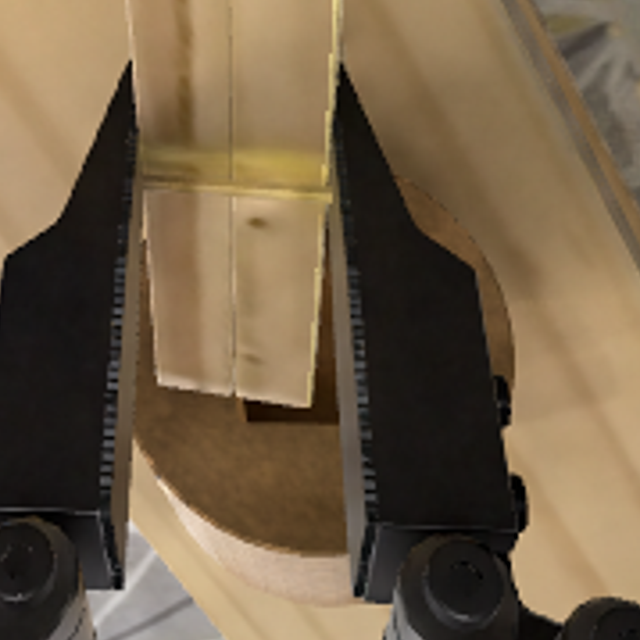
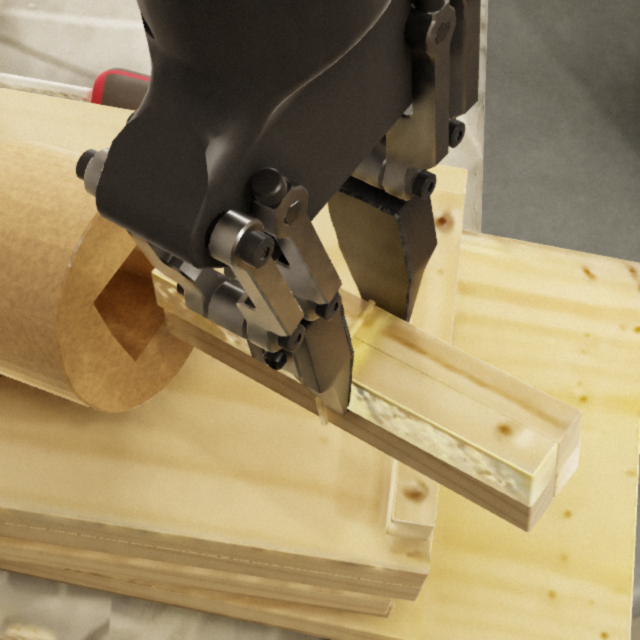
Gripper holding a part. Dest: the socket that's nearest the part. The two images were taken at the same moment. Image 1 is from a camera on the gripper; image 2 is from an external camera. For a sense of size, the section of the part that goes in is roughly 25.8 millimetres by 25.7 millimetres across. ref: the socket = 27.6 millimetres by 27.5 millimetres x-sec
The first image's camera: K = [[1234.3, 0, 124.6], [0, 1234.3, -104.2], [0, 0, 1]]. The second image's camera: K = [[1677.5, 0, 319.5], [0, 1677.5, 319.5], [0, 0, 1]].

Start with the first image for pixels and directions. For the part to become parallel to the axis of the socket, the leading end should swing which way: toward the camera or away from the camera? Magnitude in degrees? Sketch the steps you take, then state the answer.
If it were straight, the part would be seen about 19° from end-on
It's seen about 30° from end-on
Its tail end leans 30 - 19 = 11° away from the camera, so its leading end points toward the camera
=> Away, 11°
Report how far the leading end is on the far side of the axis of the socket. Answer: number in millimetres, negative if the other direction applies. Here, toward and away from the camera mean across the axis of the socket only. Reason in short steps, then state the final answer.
The first image: leading end at x=236, y=319, socket at x=307, y=334
The second image: leading end at x=185, y=272, socket at x=141, y=296
Let g be the gap along the axis, d the offset away from the first image's camera, and s the offset to the right in the first image
s ≈ -10.8 mm
In the first image it looks 3.1 mm out along the axis: 0.31 g + 0.95 d + 0.08 s = 3.1
In the second image it looks 9.2 mm out along the axis: 0.8 g + 0.57 d - 0.2 s = 9.2
Solving: g = 7.6 mm, d = 1.7 mm
=> 1.7
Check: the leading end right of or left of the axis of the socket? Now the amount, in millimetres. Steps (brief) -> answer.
Leading end at x=236, y=319, socket at x=307, y=334
Gap along the axis ≈ 7.6 mm
Pushed straight in, it lands at x=240, y=335
Its miss has a component of 66.3 px left
Scale that way ≈ 6.15 px/mm
Offset = 66.3 / 6.15 = 10.8 mm
=> Left, 10.8 mm
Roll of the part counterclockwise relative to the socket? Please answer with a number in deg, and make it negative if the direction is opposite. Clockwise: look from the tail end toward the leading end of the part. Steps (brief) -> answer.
Across its leading end, its midline runs from x=156, y=307 to x=318, y=331
Matched to the socket, that would run from x=155, y=316 to x=318, y=322
So it's rolled about 7° clockwise
=> -7
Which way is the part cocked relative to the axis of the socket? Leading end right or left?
Left
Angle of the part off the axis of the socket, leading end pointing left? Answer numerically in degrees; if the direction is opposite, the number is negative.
7
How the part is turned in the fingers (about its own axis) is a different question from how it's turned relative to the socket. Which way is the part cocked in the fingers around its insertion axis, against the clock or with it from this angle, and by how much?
With the clock, 8°
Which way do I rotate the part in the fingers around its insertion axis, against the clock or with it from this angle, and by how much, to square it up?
Against the clock, 8°
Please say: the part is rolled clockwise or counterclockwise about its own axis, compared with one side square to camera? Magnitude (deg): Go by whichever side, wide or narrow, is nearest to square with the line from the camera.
Clockwise, 7°
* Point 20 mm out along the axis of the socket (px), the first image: x=302, y=290
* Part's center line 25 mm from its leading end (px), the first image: x=236, y=229
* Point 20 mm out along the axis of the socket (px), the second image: x=200, y=315
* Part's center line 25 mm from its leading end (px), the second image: x=261, y=313
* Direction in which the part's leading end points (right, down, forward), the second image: [-0.81, -0.43, 0.40]
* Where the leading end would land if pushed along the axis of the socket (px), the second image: x=163, y=265
